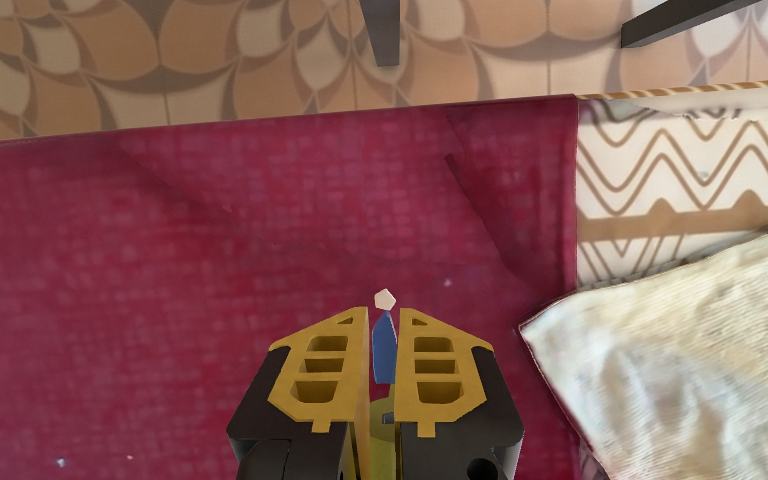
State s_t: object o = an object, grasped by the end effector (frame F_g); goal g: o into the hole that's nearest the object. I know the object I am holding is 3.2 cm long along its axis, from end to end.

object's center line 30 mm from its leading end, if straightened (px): [384, 299]
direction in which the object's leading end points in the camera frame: [0.03, 0.83, 0.55]
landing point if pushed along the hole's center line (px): [387, 425]
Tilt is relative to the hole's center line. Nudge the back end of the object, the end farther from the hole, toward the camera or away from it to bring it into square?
Away from it
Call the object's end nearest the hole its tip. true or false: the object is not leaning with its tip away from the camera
false
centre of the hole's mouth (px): [401, 417]
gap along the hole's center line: 17.2 mm
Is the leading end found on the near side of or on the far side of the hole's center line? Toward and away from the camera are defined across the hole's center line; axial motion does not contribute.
near side
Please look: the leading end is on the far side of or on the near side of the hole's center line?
near side
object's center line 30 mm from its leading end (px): [384, 317]
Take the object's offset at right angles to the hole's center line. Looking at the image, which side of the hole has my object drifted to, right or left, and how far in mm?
Left, 5.2 mm
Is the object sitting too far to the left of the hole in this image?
Yes
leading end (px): [386, 381]
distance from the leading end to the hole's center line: 7.7 mm
